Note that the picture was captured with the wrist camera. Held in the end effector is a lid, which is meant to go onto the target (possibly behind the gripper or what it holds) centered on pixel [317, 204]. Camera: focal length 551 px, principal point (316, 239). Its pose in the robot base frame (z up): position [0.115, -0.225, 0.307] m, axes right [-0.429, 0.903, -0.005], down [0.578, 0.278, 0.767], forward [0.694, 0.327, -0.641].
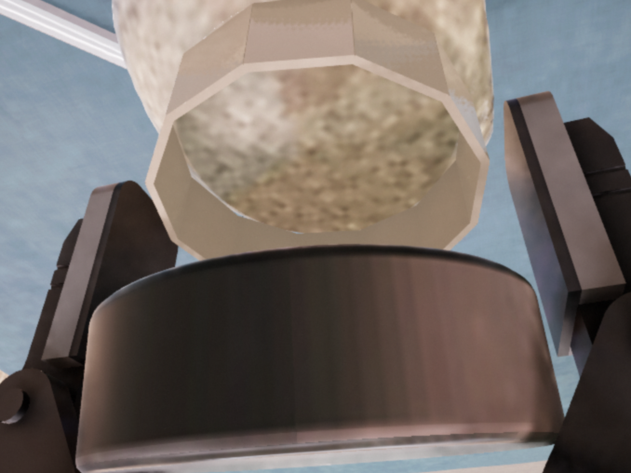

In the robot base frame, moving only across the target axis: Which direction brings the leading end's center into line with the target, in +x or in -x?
-x
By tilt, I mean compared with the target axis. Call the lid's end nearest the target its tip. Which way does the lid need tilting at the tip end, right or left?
Right
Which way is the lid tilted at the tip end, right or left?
Left
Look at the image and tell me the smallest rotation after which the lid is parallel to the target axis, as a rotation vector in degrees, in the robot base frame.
[11, -13, 0]
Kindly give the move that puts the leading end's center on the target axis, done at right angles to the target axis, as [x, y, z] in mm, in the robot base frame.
[-4.4, -1.7, 0.0]
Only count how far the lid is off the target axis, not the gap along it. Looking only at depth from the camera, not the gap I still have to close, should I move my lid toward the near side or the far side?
Toward the near side.
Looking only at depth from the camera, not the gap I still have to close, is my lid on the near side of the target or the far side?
It's on the far side.
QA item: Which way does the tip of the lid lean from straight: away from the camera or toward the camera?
The tip leans 16.6° toward the camera.
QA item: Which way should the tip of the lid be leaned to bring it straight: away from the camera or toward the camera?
The tip should be leaned 16.6° away from the camera.
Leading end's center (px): (314, 322)
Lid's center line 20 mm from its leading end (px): (323, 458)
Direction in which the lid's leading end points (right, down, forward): [-0.06, -0.92, 0.39]
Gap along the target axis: 21.0 mm
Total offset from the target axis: 4.7 mm
